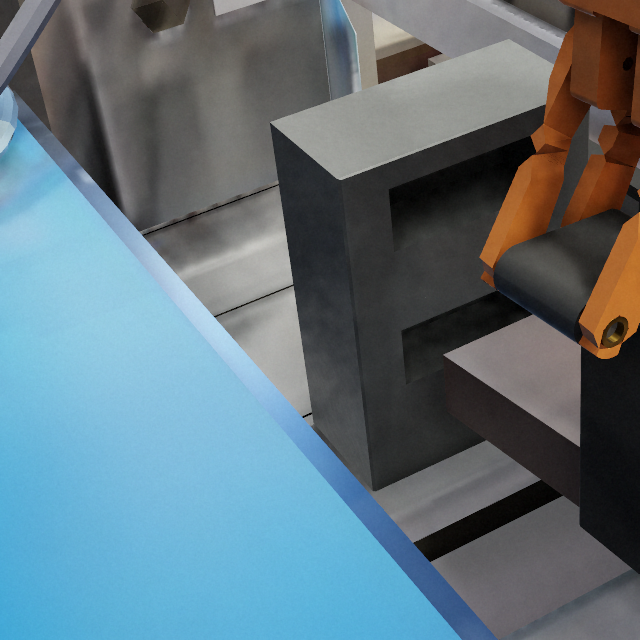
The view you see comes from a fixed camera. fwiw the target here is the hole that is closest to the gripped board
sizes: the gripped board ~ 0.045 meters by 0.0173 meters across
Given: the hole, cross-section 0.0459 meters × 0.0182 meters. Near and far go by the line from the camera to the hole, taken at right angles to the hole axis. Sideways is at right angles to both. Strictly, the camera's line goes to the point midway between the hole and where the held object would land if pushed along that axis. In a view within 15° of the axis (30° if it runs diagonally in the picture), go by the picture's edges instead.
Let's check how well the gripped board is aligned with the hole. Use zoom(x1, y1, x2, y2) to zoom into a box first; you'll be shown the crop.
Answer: zoom(300, 130, 590, 420)
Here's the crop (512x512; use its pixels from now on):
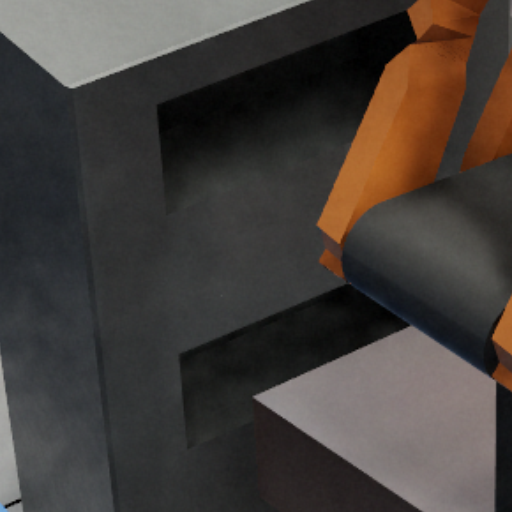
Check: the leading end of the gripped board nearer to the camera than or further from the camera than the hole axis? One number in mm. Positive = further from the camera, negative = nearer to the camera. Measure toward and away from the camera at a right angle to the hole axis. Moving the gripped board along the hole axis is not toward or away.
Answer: 1
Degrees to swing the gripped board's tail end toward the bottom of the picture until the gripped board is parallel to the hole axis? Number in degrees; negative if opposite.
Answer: 7
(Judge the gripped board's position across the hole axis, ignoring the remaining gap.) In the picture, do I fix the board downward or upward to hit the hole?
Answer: Fix it downward in the picture.
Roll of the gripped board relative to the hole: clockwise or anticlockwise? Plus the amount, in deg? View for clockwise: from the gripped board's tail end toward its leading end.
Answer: 3° clockwise
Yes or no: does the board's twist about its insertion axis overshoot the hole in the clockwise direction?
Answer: Yes
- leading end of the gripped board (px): (377, 391)
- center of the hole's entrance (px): (311, 347)
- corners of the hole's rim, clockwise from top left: (178, 354), (434, 246), (435, 341), (187, 449)
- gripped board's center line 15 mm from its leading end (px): (444, 433)
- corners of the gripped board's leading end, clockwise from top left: (252, 396), (492, 289), (493, 386), (258, 496)
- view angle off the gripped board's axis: 49°
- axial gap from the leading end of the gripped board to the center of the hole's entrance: 15 mm
